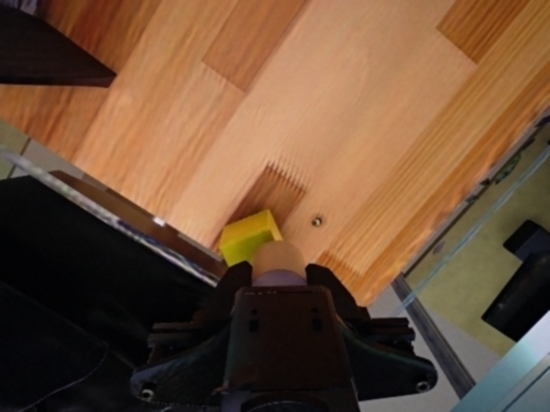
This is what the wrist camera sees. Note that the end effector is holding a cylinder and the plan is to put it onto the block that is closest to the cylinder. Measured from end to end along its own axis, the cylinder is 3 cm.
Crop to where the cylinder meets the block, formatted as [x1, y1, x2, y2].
[170, 190, 350, 370]
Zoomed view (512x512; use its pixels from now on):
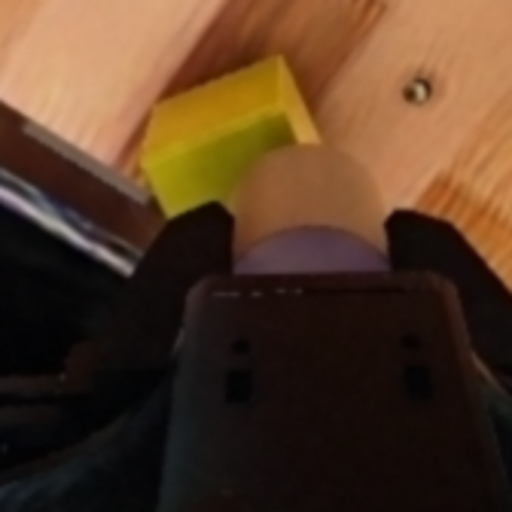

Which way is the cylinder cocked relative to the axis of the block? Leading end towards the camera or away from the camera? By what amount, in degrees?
towards, 2 degrees

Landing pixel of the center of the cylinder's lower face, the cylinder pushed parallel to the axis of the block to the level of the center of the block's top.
(306, 198)

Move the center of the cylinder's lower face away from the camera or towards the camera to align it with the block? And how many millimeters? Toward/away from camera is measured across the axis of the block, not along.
towards, 1 mm

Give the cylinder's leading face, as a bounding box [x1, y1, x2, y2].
[228, 141, 386, 281]

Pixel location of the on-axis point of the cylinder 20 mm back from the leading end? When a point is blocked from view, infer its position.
(310, 272)

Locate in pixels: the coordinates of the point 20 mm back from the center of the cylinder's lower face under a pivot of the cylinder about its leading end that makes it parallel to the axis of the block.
(311, 268)

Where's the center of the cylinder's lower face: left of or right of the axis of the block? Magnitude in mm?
right, 13 mm

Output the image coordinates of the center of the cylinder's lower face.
(307, 213)

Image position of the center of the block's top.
(238, 195)

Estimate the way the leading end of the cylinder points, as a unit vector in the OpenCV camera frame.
[-0.01, -0.35, 0.94]
